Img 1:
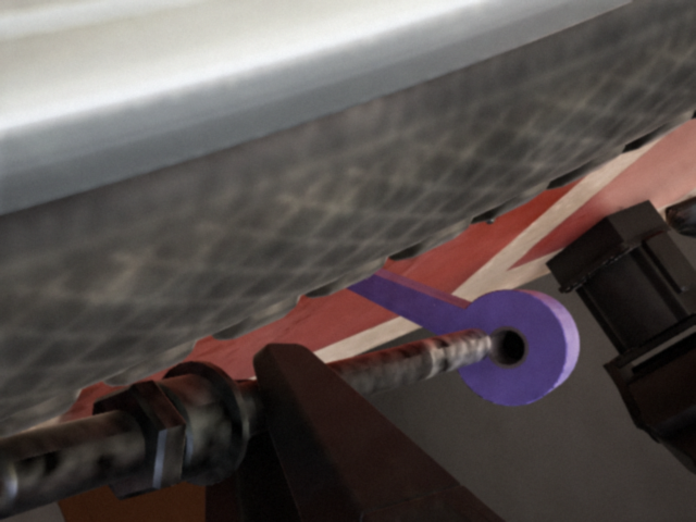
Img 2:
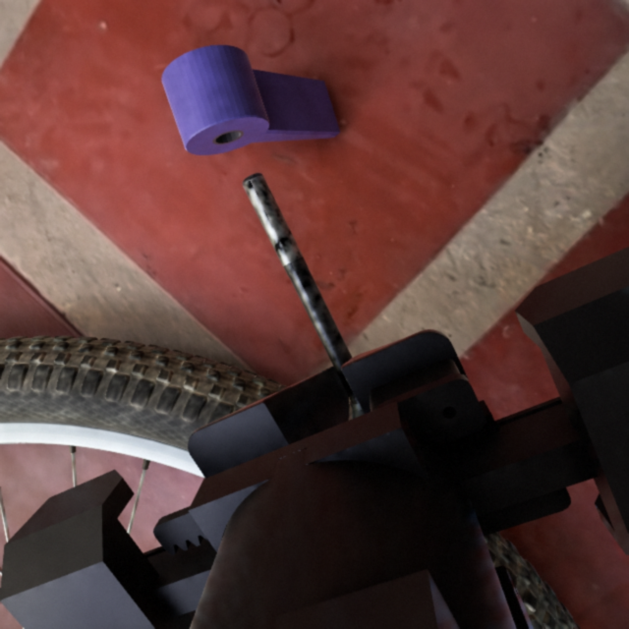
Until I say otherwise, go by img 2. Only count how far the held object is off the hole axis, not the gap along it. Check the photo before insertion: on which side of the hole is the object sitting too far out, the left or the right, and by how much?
The right, 3.7 mm

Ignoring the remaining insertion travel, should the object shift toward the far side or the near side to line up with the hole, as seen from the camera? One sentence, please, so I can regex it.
It should shift toward the near side.

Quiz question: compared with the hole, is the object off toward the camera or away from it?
Away from it

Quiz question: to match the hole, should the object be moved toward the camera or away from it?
Toward it

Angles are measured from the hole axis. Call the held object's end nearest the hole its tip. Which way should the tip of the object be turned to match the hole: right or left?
Right
